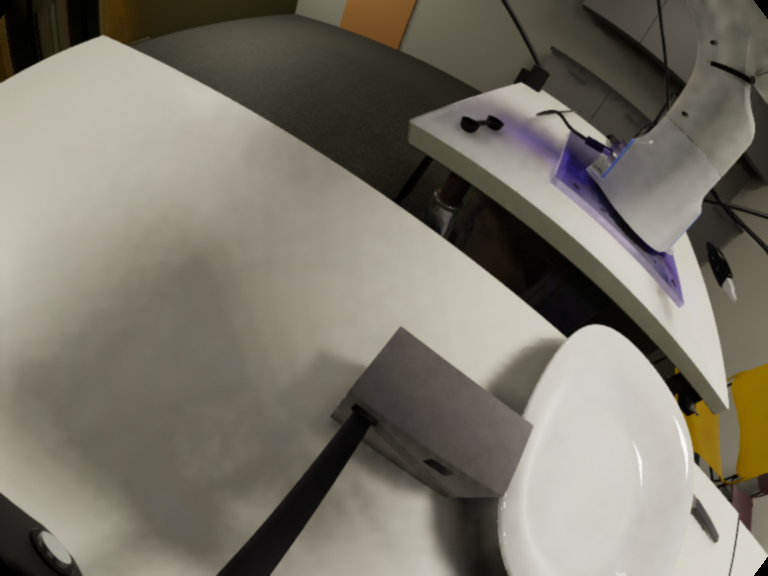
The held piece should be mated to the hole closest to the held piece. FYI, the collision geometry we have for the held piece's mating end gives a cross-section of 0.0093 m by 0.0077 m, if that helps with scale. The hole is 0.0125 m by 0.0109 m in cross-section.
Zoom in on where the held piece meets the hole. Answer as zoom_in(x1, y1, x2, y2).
zoom_in(310, 370, 440, 500)
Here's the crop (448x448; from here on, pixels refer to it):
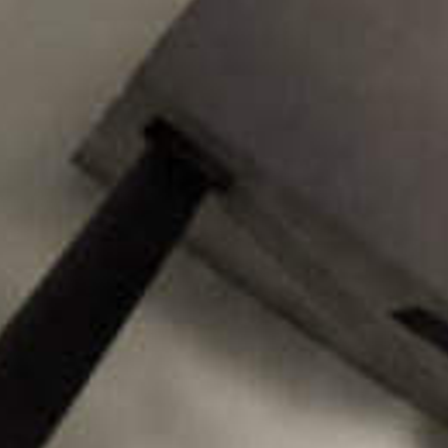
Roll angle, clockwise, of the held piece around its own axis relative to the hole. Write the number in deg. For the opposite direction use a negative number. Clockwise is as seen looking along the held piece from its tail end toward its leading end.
-5
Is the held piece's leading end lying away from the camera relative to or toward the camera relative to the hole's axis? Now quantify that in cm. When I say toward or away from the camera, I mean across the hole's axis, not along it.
Toward, 0.2 cm
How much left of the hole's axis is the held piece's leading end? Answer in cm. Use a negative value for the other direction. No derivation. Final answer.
0.0
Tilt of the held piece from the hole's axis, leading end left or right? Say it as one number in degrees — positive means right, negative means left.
-2
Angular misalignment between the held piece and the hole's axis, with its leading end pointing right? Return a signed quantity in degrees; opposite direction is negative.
-2
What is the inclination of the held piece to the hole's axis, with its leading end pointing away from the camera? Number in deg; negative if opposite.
21
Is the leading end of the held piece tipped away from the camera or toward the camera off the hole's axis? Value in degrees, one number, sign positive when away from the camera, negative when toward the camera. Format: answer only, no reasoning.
21
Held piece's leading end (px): (174, 173)
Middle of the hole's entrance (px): (191, 157)
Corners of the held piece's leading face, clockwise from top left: (153, 134), (218, 177), (194, 210), (131, 168)
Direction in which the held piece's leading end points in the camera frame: [0.39, -0.35, 0.85]
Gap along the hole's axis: 0.3 cm
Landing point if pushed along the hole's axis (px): (190, 151)
